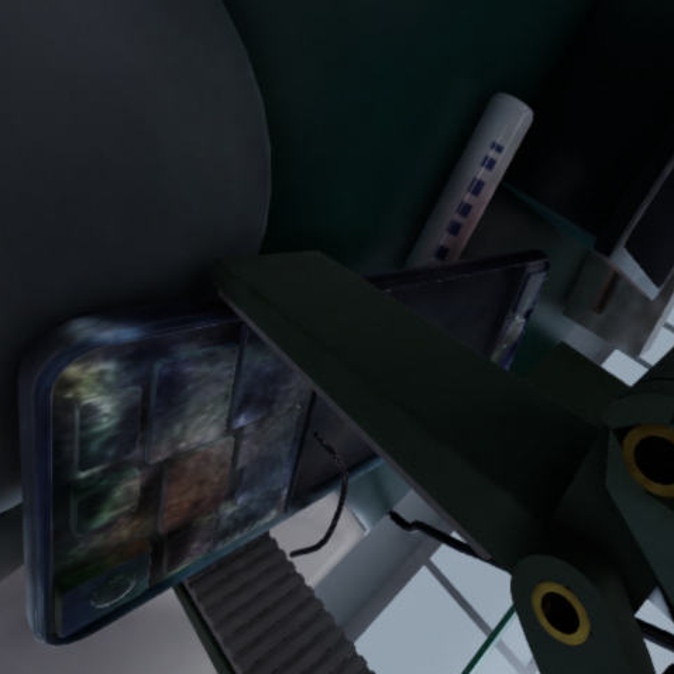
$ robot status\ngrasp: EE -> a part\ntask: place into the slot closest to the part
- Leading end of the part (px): [519, 325]
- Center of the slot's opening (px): [619, 264]
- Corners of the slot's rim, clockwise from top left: [640, 208], [652, 213], [600, 315], [590, 309]
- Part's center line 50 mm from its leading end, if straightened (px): [452, 349]
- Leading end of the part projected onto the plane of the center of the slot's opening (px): [617, 290]
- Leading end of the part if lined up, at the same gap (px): [521, 287]
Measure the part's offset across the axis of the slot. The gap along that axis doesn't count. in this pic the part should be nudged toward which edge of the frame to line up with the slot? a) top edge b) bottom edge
a
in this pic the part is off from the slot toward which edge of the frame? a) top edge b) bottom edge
b
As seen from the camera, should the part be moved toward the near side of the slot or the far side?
near
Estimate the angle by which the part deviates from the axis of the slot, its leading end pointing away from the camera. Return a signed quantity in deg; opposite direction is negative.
0
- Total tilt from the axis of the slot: 1 degree
